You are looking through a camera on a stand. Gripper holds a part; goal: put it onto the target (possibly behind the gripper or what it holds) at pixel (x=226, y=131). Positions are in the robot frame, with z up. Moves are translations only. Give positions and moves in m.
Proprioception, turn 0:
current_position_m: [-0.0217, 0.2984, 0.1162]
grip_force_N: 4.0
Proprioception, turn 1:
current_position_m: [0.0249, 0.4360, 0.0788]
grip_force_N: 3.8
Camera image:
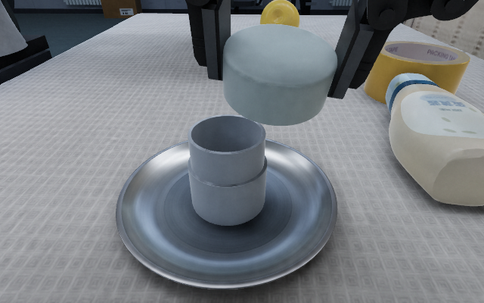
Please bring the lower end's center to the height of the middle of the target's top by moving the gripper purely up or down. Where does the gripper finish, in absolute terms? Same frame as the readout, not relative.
[0.0249, 0.4360, 0.0507]
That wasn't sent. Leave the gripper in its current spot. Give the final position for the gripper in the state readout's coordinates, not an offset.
[0.0249, 0.4360, 0.0788]
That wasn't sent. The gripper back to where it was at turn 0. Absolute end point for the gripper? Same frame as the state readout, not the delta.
[-0.0217, 0.2984, 0.1162]
